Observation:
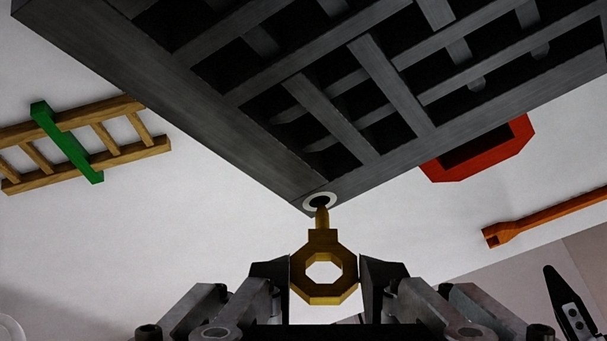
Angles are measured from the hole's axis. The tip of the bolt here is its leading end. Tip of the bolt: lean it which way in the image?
Left

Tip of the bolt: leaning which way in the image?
Right

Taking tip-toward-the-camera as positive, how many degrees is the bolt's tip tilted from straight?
-12 degrees

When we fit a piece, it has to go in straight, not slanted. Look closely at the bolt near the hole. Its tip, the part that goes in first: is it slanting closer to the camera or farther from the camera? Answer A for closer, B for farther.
B

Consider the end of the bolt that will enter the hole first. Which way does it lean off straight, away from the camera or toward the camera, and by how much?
Away from the camera, 12°
